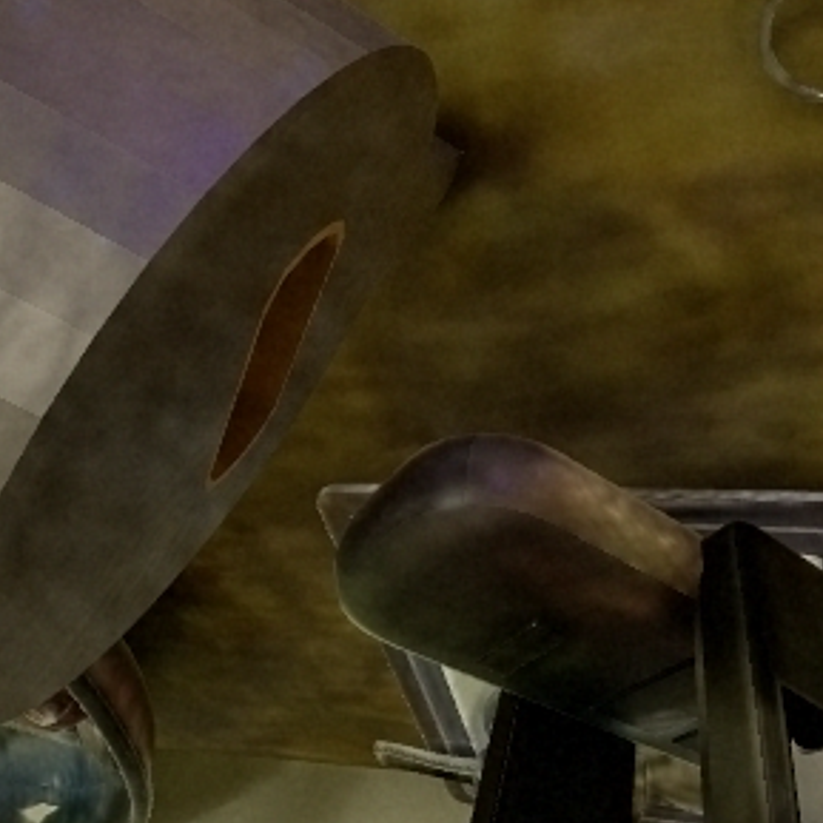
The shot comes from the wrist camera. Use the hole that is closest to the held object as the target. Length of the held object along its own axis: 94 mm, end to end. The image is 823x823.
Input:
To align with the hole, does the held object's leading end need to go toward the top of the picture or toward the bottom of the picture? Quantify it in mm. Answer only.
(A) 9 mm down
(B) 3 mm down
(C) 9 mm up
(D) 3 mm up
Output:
C
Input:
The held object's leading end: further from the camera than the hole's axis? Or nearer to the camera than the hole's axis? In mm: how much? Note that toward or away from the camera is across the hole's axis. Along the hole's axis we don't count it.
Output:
nearer, 8 mm
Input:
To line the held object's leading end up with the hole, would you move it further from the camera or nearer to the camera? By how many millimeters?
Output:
further, 8 mm
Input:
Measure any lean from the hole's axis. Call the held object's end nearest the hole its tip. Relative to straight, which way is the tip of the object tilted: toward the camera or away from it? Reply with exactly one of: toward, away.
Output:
toward
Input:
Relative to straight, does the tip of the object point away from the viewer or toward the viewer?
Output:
toward
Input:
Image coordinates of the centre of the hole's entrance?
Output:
(272, 365)
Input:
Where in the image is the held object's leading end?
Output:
(369, 506)
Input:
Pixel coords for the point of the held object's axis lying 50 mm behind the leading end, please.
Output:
(682, 656)
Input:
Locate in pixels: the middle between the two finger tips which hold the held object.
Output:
(659, 615)
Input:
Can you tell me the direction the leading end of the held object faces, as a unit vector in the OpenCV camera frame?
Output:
[-0.78, -0.52, -0.35]
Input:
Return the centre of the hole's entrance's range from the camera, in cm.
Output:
8.6 cm
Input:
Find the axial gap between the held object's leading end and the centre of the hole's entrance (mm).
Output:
19 mm
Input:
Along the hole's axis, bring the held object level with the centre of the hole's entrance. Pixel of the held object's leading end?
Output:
(213, 425)
